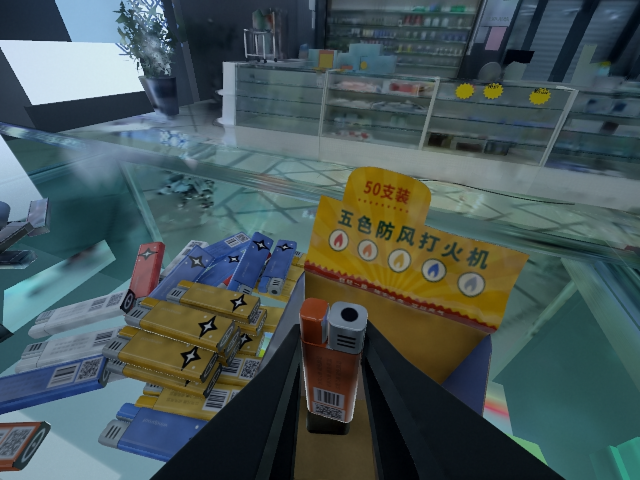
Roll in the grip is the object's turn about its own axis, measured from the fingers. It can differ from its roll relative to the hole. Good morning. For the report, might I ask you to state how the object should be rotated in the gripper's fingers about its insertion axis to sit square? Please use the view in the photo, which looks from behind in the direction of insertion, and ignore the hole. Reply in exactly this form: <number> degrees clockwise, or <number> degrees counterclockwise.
15 degrees counterclockwise

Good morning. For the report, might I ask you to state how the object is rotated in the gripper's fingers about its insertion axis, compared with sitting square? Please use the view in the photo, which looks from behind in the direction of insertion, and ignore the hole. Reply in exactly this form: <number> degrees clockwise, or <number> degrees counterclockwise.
15 degrees clockwise

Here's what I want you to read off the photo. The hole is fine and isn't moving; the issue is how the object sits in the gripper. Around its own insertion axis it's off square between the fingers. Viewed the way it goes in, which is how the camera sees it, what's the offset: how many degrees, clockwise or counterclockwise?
15 degrees clockwise

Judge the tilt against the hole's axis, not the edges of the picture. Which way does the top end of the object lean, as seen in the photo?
Left

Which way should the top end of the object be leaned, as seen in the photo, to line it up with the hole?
Right

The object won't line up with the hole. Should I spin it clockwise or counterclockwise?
Spin it 13° counterclockwise.

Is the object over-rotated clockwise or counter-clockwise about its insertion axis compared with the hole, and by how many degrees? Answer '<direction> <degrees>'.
clockwise 13
